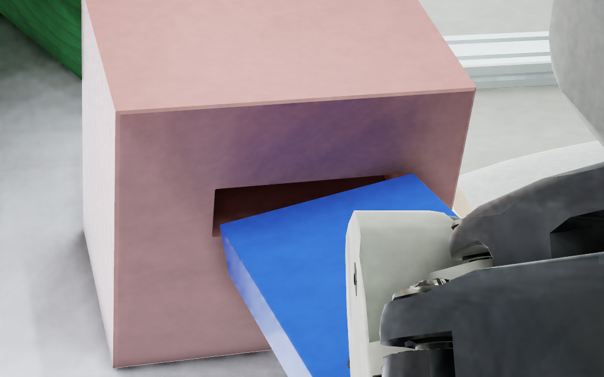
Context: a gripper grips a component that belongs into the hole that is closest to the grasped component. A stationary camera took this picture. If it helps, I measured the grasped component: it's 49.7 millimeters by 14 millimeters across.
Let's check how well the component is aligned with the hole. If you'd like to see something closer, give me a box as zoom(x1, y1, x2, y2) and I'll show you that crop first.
zoom(170, 47, 500, 377)
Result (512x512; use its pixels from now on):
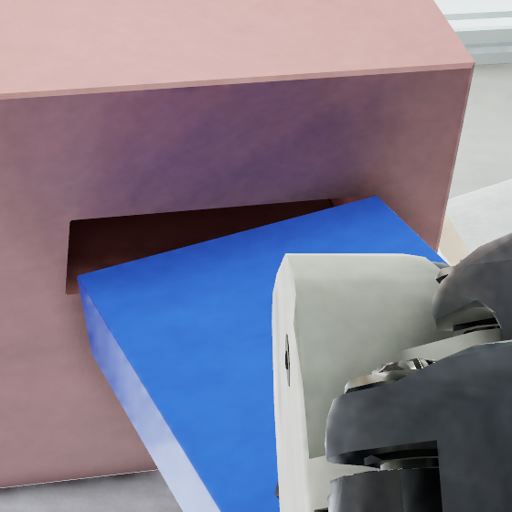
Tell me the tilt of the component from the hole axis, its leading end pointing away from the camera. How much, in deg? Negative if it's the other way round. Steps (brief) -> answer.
If it were straight, the component would be seen about 42° from end-on
It's seen about 29° from end-on
Its rear end leans 42 - 29 = 13° towards the camera, so its leading end points away from the camera
So: 13
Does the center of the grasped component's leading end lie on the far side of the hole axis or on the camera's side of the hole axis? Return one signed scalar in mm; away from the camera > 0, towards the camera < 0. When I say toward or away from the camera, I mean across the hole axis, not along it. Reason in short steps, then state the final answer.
Leading end at (235,274), hole at (222,244)
Gap along the axis ≈ 7.1 mm
Pushed straight in, it lands at (223,246)
Its miss has a component of 2.5 px away from the camera
Scale that way ≈ 4.73 px/mm
Offset = 2.5 / 4.73 = 0.5 mm
So: 0.5
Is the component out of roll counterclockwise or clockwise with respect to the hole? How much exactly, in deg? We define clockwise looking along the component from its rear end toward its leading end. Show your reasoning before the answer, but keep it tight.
Across its leading end, its midline runs from (84,315) to (382,234)
Matched to the hole, that would run from (81,289) to (383,258)
So it's rolled about 10° counterclockwise
So: 10 deg counterclockwise
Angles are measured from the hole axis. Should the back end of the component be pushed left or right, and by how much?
Left, 7°
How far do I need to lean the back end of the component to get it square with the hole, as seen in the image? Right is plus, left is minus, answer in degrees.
-7°
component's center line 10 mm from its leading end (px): (255,299)
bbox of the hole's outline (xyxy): [65, 194, 377, 295]
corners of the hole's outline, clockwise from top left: (69,220), (377,194), (364,267), (65,295)
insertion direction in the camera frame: [-0.26, -0.59, 0.77]
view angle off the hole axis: 41 deg
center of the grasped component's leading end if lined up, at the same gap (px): (234,271)
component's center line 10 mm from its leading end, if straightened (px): (253,313)
